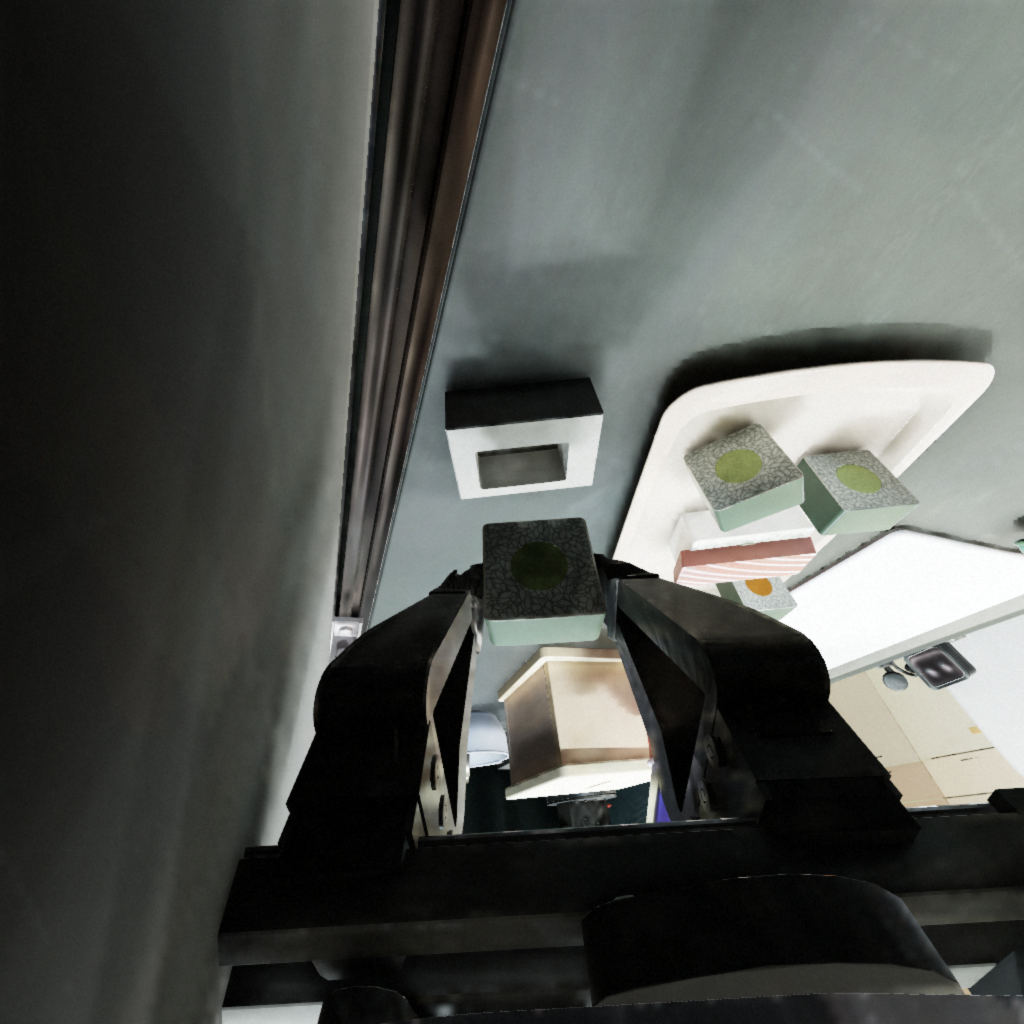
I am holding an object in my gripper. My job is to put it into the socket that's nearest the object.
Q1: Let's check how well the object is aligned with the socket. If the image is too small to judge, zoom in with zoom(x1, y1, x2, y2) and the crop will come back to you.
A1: zoom(400, 390, 730, 720)
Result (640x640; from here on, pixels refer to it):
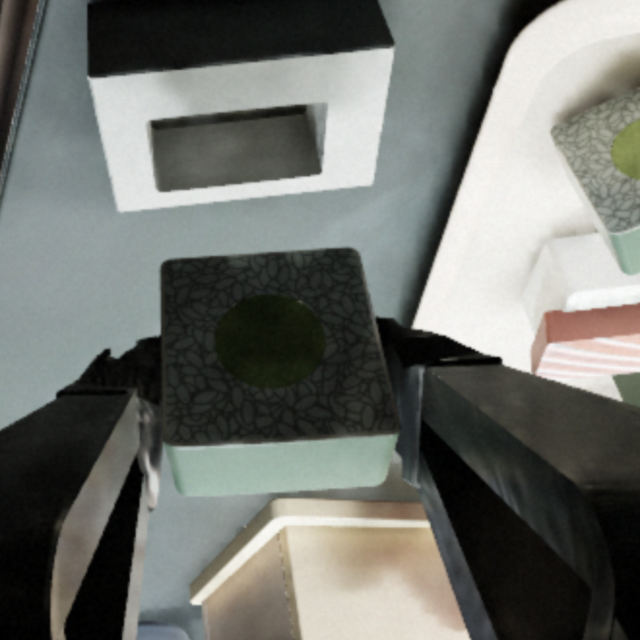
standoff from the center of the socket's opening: 34 mm
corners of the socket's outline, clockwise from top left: [144, 120], [328, 101], [321, 175], [156, 193]

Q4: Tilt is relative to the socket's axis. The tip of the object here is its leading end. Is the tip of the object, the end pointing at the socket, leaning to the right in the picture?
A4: Yes

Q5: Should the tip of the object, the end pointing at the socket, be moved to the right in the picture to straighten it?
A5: No
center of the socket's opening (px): [238, 149]

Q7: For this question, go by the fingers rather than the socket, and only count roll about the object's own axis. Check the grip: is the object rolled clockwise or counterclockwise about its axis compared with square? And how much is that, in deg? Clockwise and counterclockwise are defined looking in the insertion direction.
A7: 1.2° counterclockwise
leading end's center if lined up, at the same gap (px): [259, 274]
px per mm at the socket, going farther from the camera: 3.3

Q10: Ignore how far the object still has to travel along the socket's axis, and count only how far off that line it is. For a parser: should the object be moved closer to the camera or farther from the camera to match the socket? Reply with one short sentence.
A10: It should be moved closer to the camera.

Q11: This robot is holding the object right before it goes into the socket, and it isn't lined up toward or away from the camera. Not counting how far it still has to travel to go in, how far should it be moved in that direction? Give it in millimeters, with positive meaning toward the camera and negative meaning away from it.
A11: +2 mm
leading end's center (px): [259, 282]
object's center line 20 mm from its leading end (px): [268, 374]
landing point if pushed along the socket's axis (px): [238, 157]

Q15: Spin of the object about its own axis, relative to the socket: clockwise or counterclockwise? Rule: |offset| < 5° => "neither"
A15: neither
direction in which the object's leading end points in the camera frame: [-0.04, -0.79, 0.62]
